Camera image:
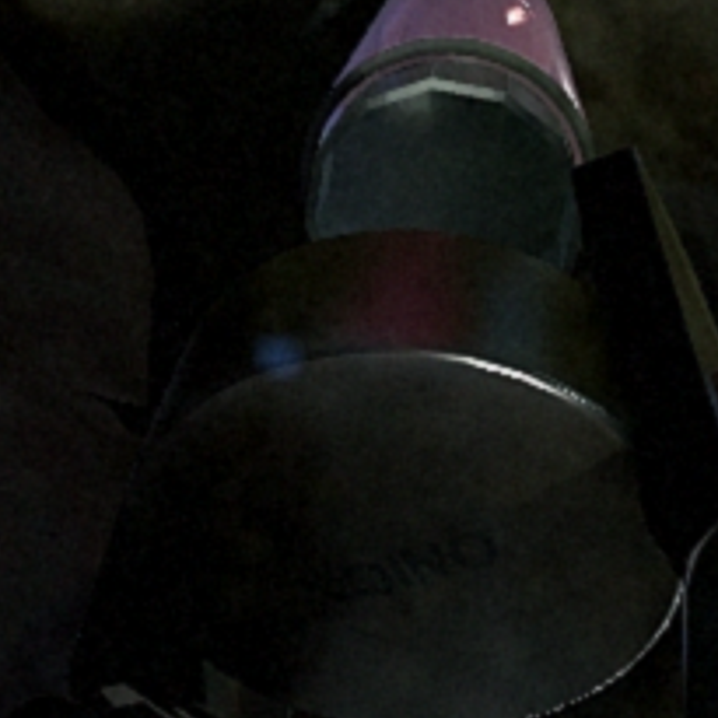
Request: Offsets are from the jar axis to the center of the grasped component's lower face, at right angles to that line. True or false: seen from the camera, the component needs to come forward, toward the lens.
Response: True

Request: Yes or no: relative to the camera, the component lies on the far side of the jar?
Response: Yes

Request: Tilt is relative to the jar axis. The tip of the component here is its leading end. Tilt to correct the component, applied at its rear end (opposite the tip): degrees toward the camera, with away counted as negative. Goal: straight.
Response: 11.1°
